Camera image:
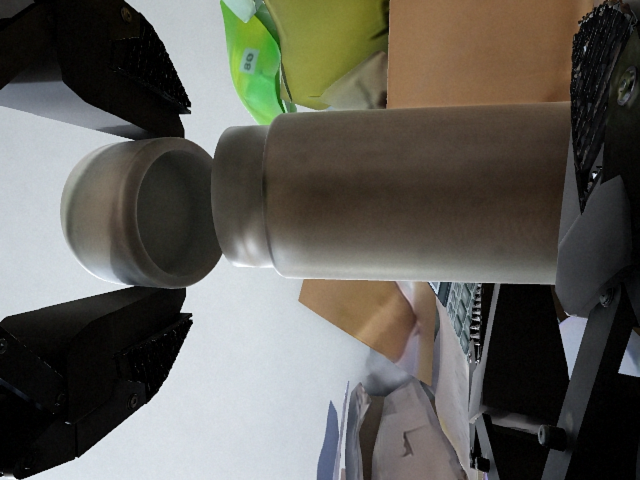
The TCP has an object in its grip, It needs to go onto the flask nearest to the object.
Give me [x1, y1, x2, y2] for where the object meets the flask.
[20, 30, 330, 340]
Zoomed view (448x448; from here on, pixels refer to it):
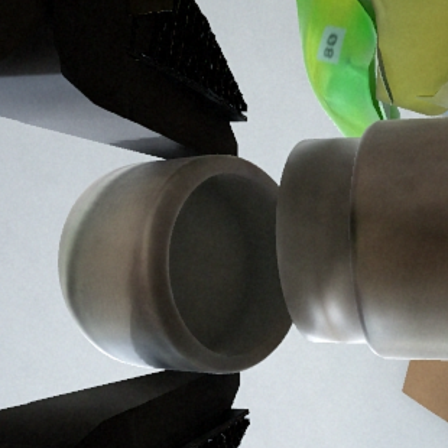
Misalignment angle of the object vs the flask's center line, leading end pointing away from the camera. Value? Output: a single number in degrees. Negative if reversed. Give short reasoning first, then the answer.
Leading end at (243, 265)
30 mm back along its center line: (165, 265)
If it were straight, that would be at (147, 266)
The difference has a component of 15.4 px away from the camera
At about 2.11 px/mm, that's 15.4 / 2.11 = 7.3 mm
Its back end leans asin(7.3 / 30) = 14° that way, so its leading end points towards the camera
Answer: -14
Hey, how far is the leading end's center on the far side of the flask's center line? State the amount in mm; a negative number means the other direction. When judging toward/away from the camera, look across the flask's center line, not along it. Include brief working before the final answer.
Leading end at (243, 265), flask at (316, 242)
Gap along the axis ≈ 23.3 mm
Pushed straight on, it lands at (321, 264)
Its miss has a component of 5.2 px away from the camera
Scale that way ≈ 1.27 px/mm
Offset = 5.2 / 1.27 = 4.1 mm
Answer: +4.1
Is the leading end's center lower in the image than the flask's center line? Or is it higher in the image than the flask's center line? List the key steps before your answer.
Leading end at (243, 265), flask at (316, 242)
Gap along the axis ≈ 23.3 mm
Pushed straight on, it lands at (321, 264)
Its miss has a component of 22.1 px down in the image
Scale that way ≈ 3.65 px/mm
Offset = 22.1 / 3.65 = 6.1 mm
Answer: lower
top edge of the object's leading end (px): (239, 155)
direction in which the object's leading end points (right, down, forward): [0.92, 0.03, -0.38]
